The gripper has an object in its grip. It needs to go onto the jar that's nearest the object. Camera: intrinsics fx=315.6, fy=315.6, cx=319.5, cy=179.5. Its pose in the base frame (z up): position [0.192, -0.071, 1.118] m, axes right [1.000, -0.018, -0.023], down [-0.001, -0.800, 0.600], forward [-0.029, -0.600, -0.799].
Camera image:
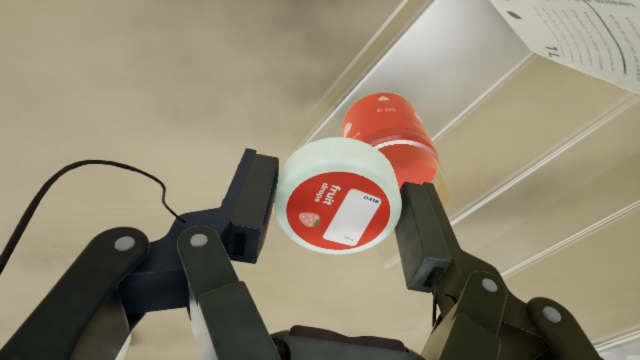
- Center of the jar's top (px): (400, 202)
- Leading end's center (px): (336, 188)
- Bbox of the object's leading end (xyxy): [278, 136, 395, 230]
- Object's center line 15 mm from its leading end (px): (337, 209)
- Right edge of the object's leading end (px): (396, 179)
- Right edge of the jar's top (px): (450, 194)
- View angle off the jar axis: 42°
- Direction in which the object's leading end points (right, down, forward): [0.03, -0.58, 0.81]
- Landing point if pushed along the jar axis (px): (336, 184)
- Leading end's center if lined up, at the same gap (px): (401, 206)
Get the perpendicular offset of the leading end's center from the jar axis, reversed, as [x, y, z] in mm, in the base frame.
[31.9, -11.0, 0.0]
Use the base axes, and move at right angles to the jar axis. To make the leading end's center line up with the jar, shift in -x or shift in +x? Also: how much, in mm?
+x, 31.9 mm
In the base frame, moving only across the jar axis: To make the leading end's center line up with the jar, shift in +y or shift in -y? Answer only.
-y
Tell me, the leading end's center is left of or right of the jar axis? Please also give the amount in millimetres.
Left, 29.2 mm
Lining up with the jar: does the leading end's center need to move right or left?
Right
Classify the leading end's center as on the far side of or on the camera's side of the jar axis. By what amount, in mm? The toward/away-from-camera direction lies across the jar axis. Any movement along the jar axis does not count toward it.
Camera's side, 17.0 mm
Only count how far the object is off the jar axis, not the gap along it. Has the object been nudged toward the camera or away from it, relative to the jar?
Toward it
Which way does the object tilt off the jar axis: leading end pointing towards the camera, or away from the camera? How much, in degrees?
Away, 1°
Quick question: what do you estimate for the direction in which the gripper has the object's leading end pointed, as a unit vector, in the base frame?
[0.01, -0.02, -1.00]
